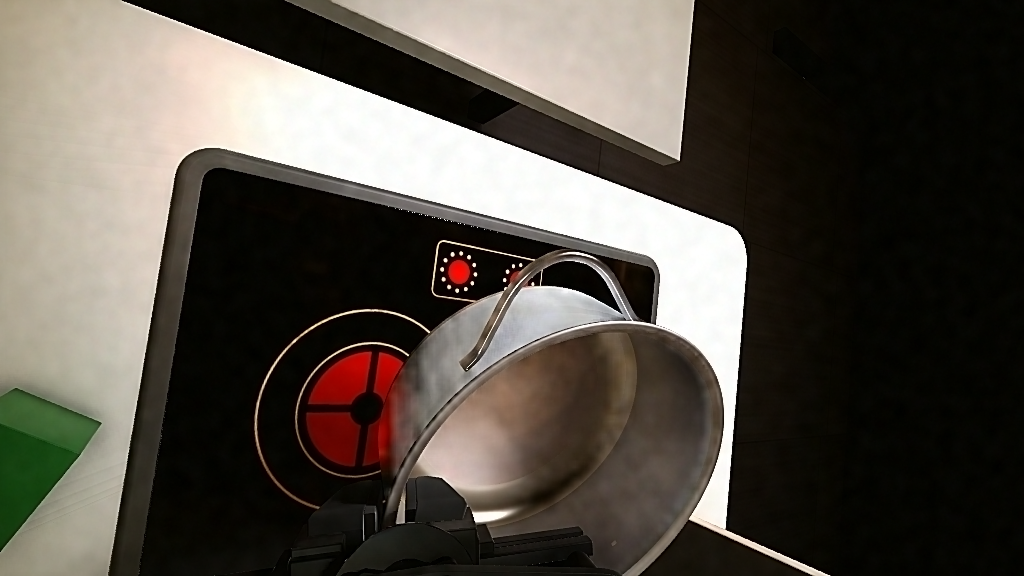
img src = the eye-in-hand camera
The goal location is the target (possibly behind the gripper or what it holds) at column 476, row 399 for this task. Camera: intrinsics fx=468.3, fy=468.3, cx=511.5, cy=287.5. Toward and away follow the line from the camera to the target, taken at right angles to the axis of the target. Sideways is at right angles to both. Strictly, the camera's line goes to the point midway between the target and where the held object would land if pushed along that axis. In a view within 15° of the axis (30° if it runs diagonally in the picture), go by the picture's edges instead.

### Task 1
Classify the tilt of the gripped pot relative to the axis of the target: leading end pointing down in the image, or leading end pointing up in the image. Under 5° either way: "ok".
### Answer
Up
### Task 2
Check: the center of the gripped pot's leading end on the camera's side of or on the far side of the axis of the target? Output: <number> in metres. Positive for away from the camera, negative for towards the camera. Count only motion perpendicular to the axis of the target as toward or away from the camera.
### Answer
-0.0159
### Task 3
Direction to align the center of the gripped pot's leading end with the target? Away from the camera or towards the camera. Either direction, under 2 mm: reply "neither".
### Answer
Away
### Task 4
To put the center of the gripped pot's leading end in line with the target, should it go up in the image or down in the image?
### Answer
Down
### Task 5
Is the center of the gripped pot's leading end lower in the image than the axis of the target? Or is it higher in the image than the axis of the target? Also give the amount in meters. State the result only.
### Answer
0.0043 m higher
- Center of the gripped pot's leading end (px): (512, 403)
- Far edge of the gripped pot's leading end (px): (590, 434)
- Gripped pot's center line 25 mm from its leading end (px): (538, 441)
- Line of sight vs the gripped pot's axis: 41.7°
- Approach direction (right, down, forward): [-0.56, 0.00, 0.83]
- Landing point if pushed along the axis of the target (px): (454, 382)
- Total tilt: 22.2°
